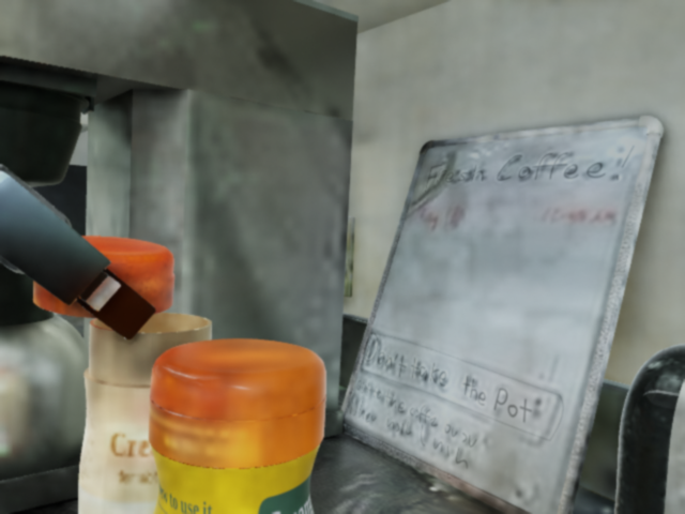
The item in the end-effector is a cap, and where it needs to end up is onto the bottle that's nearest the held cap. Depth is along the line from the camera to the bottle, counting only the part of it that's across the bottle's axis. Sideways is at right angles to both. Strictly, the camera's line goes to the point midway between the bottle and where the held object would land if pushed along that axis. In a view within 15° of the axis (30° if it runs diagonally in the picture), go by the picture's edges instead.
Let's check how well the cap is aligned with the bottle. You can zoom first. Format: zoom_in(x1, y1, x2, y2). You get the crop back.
zoom_in(0, 100, 320, 420)
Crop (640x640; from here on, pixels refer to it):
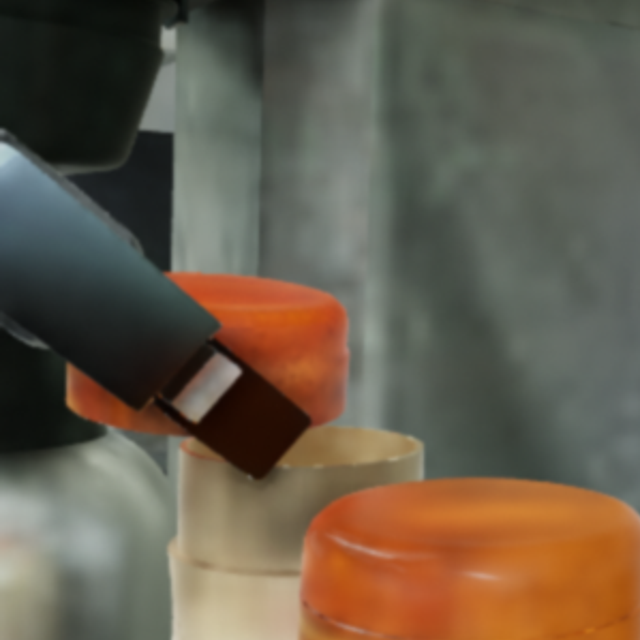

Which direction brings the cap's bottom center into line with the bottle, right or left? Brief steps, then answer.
Bottom at (211, 401), bottle at (305, 443)
Gap along the axis ≈ 12.4 mm
Pushed straight on, it lands at (210, 443)
Its miss has a component of 95.3 px left
Scale that way ≈ 3.6 px/mm
Offset = 95.3 / 3.6 = 26.5 mm
So: right

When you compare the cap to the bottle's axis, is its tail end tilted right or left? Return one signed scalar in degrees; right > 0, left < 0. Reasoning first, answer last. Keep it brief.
Bottom at (211, 401)
30 mm back along its center line: (217, 301)
If it were straight, that would be at (214, 299)
The difference has a component of 3.8 px right
At about 3.73 px/mm, that's 3.8 / 3.73 = 1.0 mm
Its tail end leans asin(1.0 / 30) = 2° that way, so its bottom points left
So: +2

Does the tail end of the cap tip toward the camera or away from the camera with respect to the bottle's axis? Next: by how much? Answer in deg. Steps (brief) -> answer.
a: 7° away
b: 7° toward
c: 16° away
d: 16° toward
If it were straight, the cap would be seen about 82° from end-on
It's seen about 75° from end-on
Its tail end leans 82 - 75 = 7° toward the camera, so its bottom points away from the camera
So: b
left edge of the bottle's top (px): (178, 445)
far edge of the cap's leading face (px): (217, 371)
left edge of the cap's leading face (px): (66, 396)
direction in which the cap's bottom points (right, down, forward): [-0.12, 0.98, 0.15]
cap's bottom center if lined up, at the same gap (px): (307, 402)
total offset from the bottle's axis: 26.6 mm
